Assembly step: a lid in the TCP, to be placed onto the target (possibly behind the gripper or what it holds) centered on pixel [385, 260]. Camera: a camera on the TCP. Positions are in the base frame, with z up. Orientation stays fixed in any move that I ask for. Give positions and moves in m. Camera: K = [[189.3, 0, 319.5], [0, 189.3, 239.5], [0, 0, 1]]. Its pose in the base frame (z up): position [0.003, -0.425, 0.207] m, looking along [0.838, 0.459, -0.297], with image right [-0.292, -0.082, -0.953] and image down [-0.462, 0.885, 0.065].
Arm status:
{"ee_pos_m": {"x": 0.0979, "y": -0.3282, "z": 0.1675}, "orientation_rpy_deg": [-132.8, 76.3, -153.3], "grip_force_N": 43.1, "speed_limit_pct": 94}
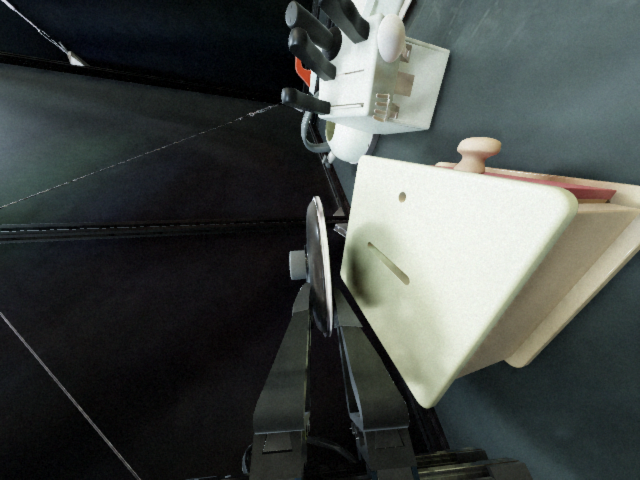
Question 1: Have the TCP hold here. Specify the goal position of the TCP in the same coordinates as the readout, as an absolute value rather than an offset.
{"x": 0.0979, "y": -0.3282, "z": 0.1675}
